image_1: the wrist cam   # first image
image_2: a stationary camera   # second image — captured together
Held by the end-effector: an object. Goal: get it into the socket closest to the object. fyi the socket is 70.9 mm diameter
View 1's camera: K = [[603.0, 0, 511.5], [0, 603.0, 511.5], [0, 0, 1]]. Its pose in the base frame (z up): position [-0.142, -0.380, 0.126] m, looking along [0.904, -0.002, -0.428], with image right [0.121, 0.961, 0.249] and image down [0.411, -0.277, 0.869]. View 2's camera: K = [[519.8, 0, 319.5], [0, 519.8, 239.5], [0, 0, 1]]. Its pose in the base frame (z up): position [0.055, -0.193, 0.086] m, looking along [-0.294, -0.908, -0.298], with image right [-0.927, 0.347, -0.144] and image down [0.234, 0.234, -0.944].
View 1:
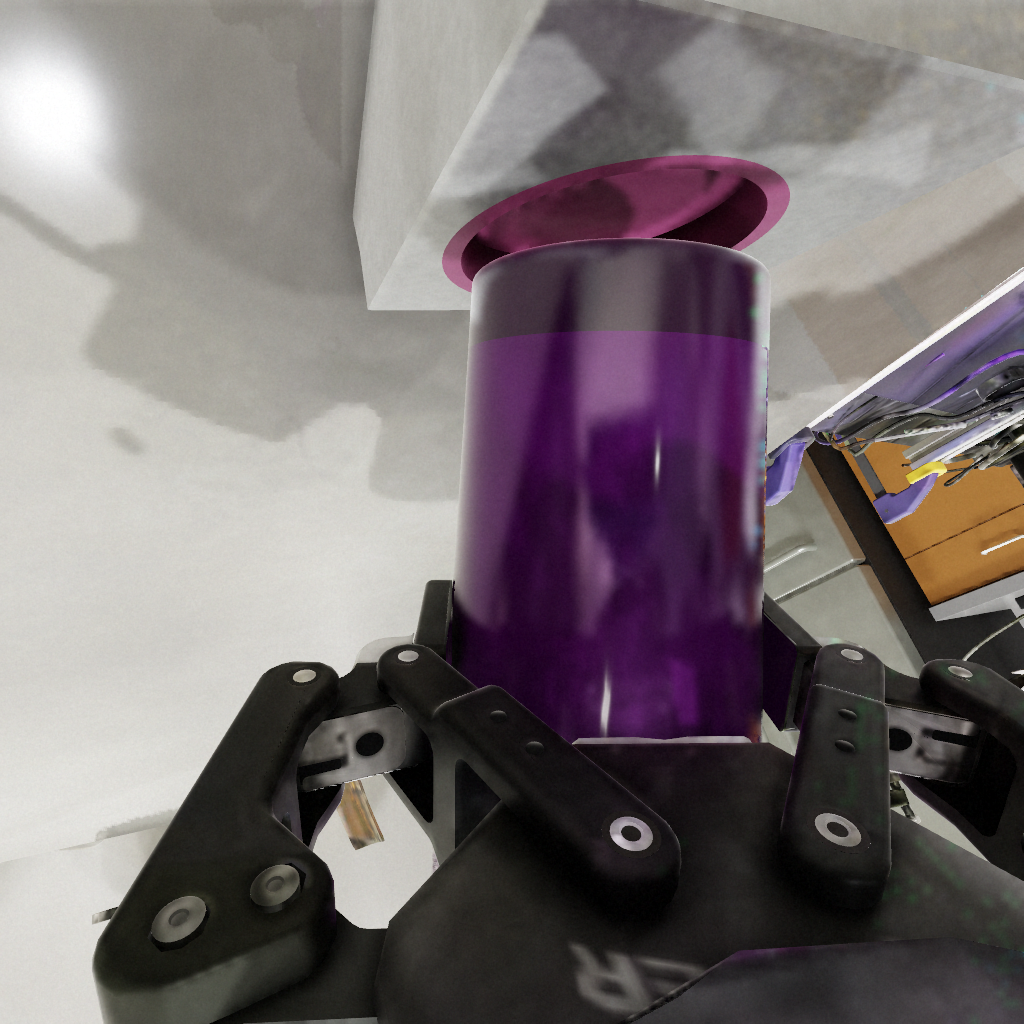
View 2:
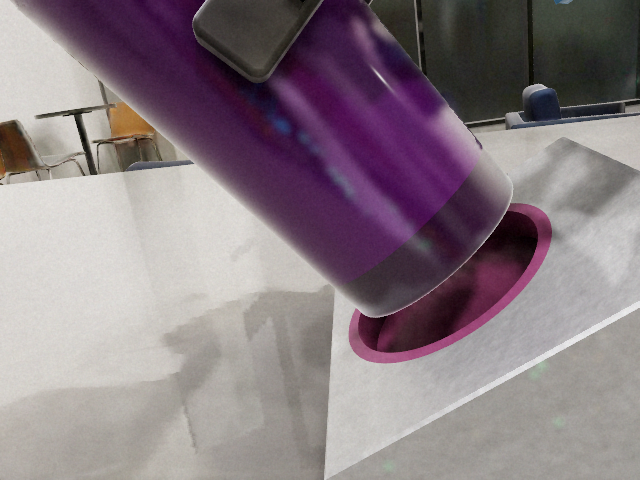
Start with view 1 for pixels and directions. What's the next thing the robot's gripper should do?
Swing the object's back end 9° right and 3° to the near side, pivoting on its leading end. Move the object 4.2 mm to the far side. Then guide it straight in.
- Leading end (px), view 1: x=616, y=280
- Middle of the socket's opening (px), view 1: x=607, y=248
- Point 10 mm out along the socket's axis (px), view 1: x=612, y=290
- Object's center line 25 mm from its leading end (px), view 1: x=611, y=389
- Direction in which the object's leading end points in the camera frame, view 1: [0.03, -0.99, -0.13]
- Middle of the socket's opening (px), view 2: x=440, y=276
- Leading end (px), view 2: x=434, y=248
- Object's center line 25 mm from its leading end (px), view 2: x=385, y=197
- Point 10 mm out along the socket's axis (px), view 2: x=424, y=255
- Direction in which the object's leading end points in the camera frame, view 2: [0.70, 0.70, 0.12]
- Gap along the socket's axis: 9.2 mm
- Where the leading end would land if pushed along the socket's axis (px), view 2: x=449, y=268
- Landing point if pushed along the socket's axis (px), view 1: x=611, y=240
